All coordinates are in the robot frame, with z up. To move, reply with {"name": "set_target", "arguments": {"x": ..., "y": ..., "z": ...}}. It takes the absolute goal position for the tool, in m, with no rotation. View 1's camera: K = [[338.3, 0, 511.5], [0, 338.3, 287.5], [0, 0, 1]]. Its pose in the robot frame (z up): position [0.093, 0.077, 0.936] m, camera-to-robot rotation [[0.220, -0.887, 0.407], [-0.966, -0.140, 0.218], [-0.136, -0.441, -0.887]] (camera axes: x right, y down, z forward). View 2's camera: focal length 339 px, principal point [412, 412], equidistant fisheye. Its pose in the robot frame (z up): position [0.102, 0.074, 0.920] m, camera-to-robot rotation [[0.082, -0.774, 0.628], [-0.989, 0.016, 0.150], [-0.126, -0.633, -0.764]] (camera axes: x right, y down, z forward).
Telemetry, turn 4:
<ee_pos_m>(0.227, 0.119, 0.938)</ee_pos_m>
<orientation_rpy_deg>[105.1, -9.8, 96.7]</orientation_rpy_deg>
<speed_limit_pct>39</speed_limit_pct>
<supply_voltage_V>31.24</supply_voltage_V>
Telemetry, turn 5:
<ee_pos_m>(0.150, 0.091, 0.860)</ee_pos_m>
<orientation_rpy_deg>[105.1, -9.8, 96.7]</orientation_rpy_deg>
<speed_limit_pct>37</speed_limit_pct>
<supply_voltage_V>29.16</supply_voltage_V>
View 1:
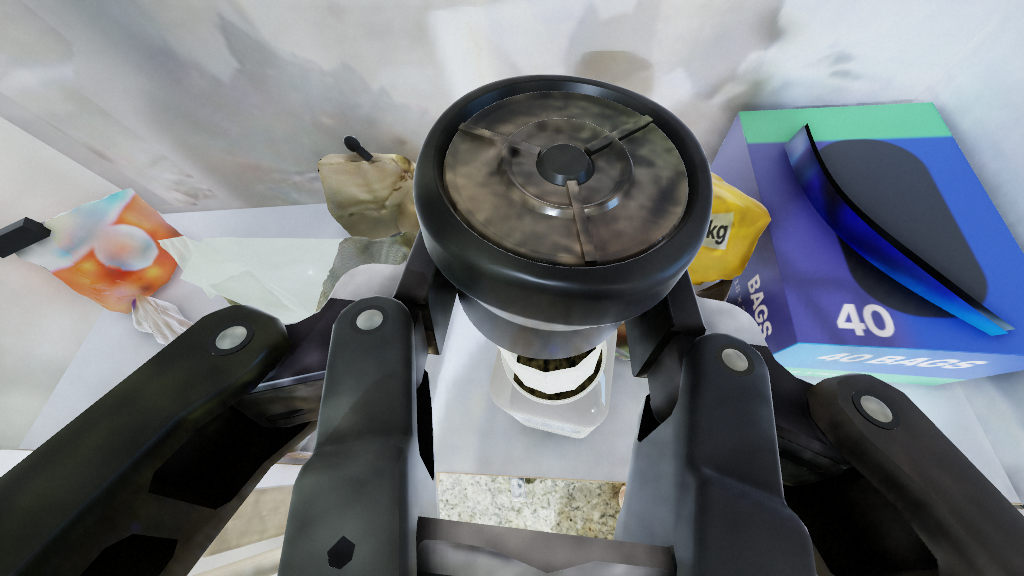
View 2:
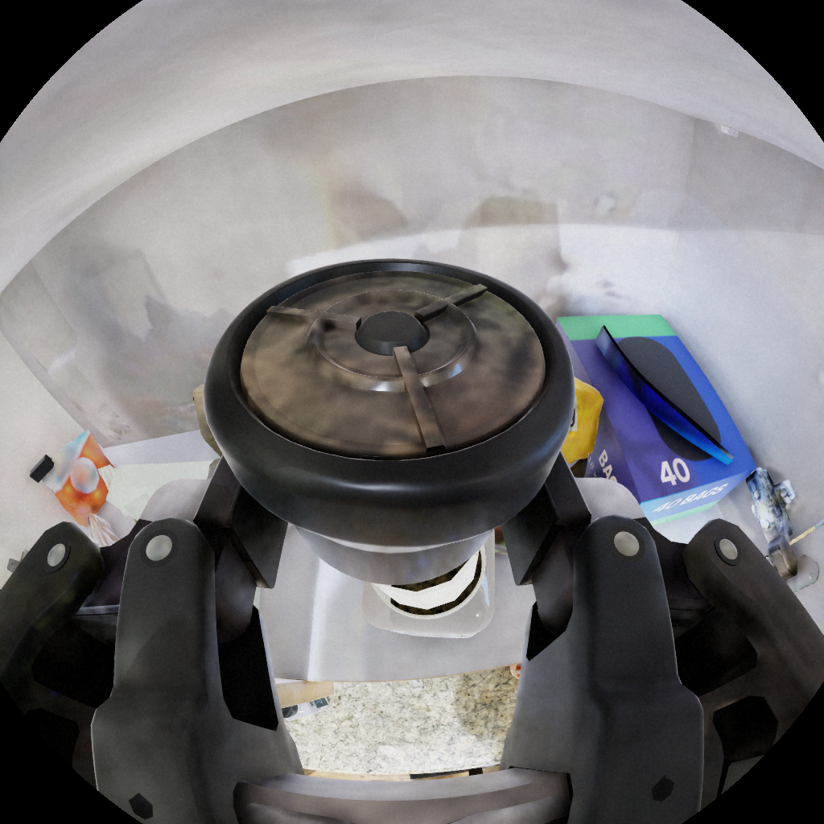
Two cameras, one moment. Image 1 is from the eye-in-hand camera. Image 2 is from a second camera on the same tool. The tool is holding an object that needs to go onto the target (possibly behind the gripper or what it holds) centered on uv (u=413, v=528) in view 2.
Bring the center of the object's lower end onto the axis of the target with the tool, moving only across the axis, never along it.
{"name": "set_target", "arguments": {"x": 0.150, "y": 0.091, "z": 0.860}}
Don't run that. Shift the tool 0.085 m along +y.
{"name": "set_target", "arguments": {"x": 0.150, "y": 0.176, "z": 0.860}}
